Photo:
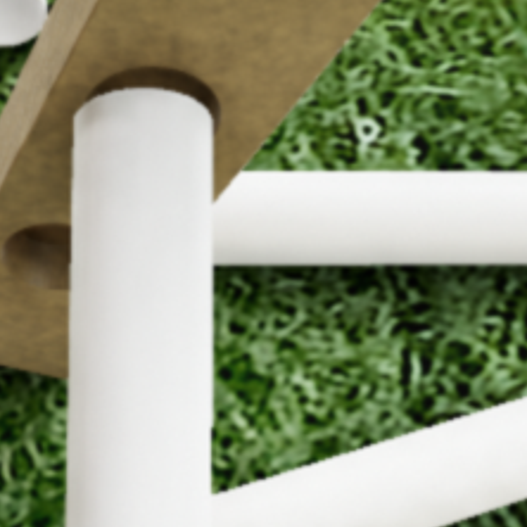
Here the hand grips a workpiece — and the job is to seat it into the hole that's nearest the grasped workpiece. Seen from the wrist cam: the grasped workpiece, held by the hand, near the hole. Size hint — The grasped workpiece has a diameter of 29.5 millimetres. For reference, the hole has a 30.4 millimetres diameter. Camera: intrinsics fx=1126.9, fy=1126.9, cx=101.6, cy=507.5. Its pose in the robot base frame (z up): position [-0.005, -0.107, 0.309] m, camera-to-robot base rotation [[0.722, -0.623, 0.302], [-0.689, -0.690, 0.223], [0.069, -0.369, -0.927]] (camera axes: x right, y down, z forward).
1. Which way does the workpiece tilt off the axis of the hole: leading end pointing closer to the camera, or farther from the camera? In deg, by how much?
13.5° closer
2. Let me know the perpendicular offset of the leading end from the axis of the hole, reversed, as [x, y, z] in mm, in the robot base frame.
[1.5, -1.6, -3.2]
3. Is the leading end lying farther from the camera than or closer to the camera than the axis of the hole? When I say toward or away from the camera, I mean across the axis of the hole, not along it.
closer
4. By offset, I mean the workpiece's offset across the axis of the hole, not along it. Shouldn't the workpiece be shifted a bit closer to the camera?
No
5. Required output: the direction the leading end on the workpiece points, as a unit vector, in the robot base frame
[0.67, 0.70, 0.23]
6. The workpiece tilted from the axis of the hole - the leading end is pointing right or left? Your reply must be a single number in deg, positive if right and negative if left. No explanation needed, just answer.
-0.6
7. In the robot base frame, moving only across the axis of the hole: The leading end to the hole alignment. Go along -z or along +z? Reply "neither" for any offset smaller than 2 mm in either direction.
-z
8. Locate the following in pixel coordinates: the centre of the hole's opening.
(151, 117)
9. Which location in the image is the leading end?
(142, 122)
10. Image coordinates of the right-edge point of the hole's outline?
(221, 118)
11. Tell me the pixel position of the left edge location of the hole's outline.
(82, 116)
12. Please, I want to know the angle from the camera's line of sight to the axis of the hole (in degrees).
49.0
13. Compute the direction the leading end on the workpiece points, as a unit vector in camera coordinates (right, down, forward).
[0.02, -0.99, 0.14]
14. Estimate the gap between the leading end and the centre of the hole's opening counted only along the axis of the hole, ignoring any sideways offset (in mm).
4.3
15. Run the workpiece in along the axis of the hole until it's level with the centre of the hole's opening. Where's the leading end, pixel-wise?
(143, 106)
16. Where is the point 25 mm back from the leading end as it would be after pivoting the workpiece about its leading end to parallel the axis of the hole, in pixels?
(140, 219)
